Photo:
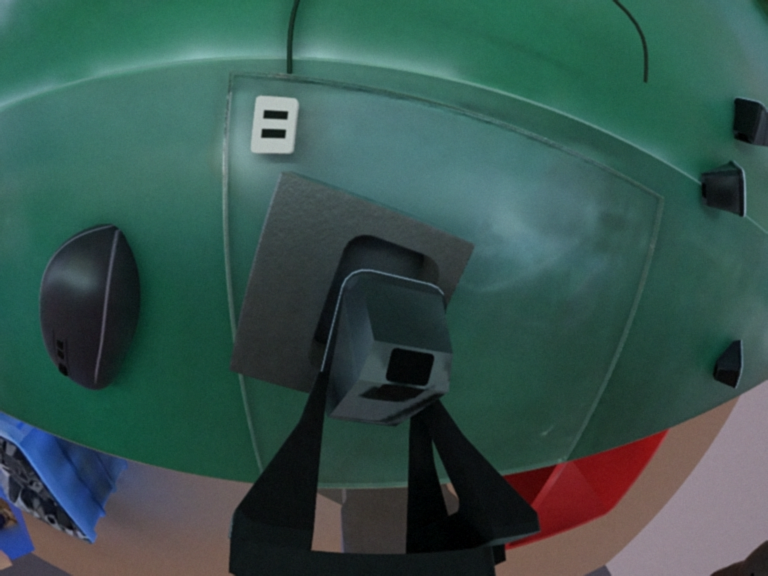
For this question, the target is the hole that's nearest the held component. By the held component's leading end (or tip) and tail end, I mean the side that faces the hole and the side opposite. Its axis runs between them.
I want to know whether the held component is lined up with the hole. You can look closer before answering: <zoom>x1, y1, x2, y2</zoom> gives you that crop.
<zoom>230, 150, 520, 440</zoom>
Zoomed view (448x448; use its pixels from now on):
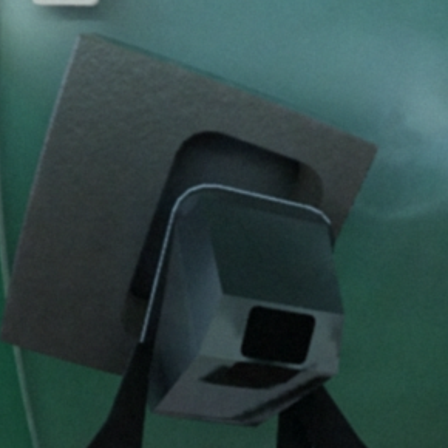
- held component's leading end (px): (228, 306)
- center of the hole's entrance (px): (218, 258)
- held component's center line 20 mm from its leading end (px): (236, 348)
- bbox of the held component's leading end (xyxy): [130, 175, 340, 404]
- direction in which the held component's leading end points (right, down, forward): [-0.12, -0.37, 0.92]
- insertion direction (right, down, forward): [-0.14, -0.35, 0.93]
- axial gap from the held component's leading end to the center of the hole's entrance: 11 mm
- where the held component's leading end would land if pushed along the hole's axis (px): (223, 289)
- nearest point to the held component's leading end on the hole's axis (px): (222, 274)
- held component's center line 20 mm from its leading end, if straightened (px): (237, 346)

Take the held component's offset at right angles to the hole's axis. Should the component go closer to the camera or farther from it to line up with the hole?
Closer

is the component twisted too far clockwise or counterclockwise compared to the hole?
counterclockwise

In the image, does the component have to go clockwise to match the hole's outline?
Yes.

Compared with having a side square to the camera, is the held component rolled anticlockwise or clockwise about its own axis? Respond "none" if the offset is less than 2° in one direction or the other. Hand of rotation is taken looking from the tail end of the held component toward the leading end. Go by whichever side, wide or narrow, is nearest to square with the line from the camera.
clockwise

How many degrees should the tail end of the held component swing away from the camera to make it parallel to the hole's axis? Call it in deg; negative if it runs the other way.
-1

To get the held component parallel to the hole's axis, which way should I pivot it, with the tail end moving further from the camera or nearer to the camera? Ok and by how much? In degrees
1° nearer

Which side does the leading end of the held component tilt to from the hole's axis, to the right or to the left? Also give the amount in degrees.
1° right
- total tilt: 2°
